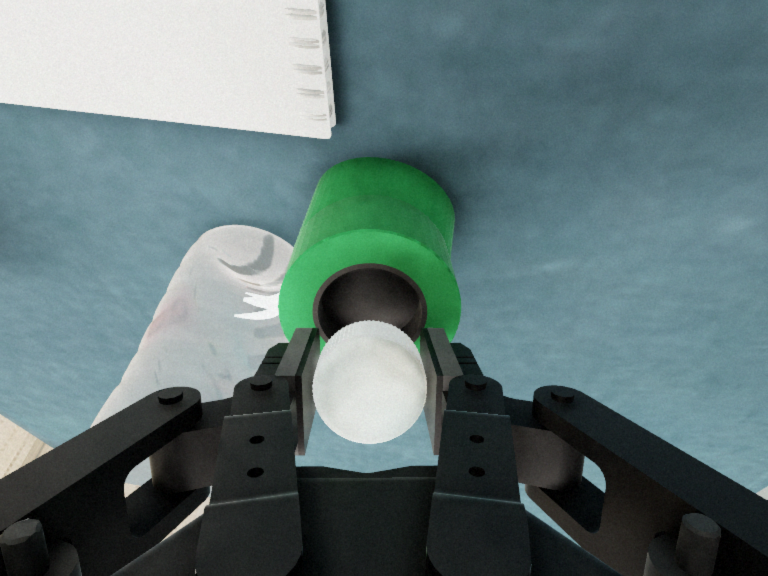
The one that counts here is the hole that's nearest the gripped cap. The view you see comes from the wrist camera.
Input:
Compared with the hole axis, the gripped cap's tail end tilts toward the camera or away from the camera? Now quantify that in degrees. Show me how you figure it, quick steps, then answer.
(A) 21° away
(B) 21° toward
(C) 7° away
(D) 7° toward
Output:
If it were straight, the gripped cap would be seen about 39° from end-on
It's seen about 18° from end-on
Its tail end leans 39 - 18 = 21° toward the camera, so its leading end points away from the camera
Answer: B
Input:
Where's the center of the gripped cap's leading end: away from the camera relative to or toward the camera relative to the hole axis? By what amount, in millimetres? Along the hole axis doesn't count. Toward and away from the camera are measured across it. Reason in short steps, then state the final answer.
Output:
Leading end at (370, 371), hole at (369, 314)
Gap along the axis ≈ 18.2 mm
Pushed straight in, it lands at (370, 337)
Its miss has a component of 22.9 px away from the camera
Scale that way ≈ 2.45 px/mm
Offset = 22.9 / 2.45 = 9.3 mm
Answer: away, 9.3 mm
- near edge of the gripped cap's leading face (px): (371, 319)
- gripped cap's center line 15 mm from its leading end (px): (370, 387)
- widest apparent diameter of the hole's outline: 104 px
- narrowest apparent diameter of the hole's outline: 87 px
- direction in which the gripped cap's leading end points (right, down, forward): [-0.02, -0.15, 0.99]
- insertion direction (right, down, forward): [-0.01, -0.50, 0.87]
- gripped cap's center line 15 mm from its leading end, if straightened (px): (369, 404)
